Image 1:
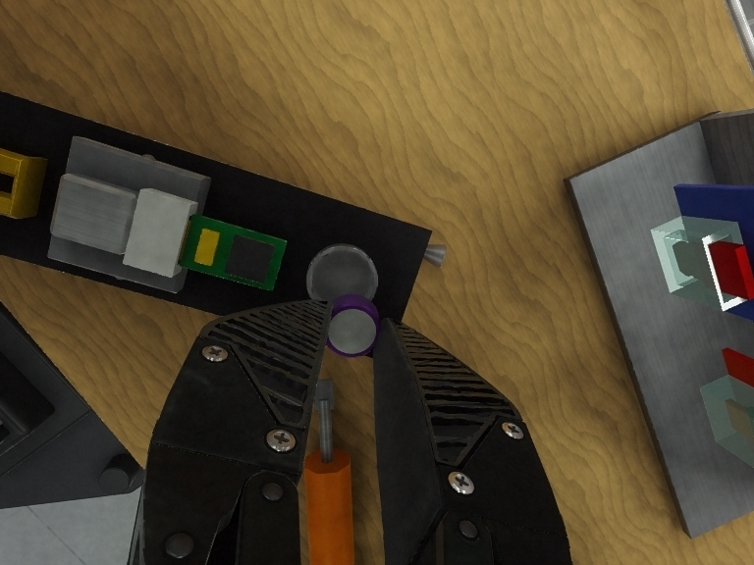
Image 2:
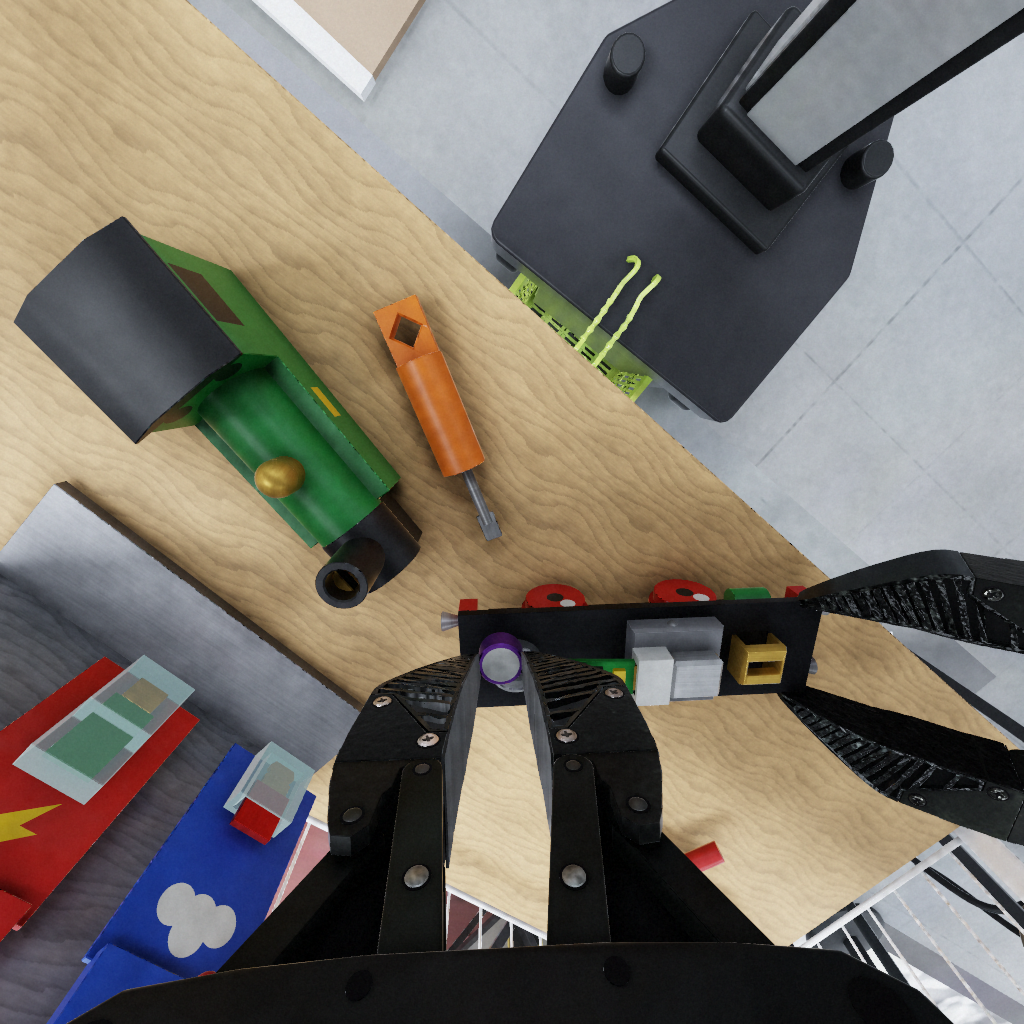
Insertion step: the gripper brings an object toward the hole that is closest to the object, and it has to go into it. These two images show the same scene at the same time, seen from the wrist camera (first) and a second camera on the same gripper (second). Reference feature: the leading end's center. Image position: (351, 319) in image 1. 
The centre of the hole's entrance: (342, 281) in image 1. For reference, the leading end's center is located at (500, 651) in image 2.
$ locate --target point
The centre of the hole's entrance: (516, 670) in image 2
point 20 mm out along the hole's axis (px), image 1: (344, 296)
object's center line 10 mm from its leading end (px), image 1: (352, 331)
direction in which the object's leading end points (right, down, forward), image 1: [-0.08, -0.29, 0.95]
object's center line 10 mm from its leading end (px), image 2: (500, 665)
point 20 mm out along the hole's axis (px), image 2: (518, 704)
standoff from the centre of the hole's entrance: 1.7 mm
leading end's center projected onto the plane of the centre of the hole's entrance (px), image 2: (500, 648)
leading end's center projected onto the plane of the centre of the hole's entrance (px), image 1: (350, 318)

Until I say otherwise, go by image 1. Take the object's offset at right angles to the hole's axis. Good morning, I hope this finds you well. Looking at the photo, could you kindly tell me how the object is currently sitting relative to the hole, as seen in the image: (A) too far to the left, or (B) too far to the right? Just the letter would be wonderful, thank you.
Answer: B

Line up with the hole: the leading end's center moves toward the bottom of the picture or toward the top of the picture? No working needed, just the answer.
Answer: up

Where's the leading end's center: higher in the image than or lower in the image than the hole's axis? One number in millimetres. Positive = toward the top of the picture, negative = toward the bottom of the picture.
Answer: -12.3

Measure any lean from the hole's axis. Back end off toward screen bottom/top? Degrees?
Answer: Toward screen bottom, 5°

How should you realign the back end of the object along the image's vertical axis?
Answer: Tilt it up
